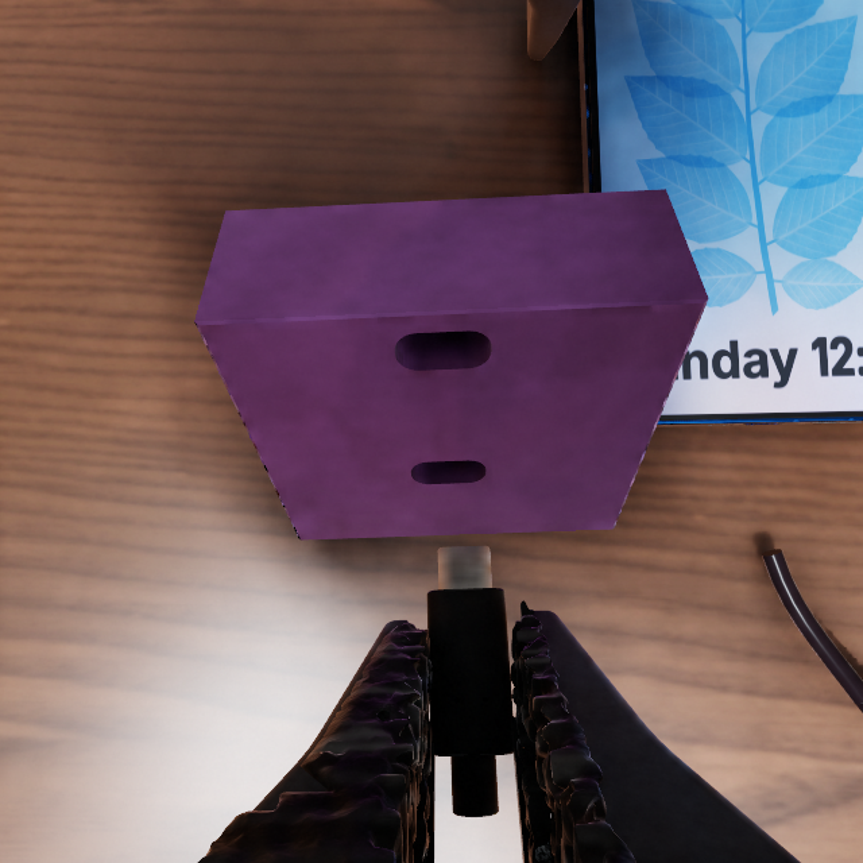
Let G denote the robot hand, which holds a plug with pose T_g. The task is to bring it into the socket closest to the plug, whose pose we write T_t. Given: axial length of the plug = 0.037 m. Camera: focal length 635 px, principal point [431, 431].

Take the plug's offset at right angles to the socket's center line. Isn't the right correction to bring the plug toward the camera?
No

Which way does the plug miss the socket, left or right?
right

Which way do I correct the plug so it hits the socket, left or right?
left

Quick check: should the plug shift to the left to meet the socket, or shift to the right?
It should shift to the left.

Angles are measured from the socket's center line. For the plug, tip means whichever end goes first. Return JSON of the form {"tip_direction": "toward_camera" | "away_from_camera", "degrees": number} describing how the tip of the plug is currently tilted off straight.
{"tip_direction": "toward_camera", "degrees": 15}

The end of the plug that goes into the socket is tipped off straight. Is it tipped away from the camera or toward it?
toward
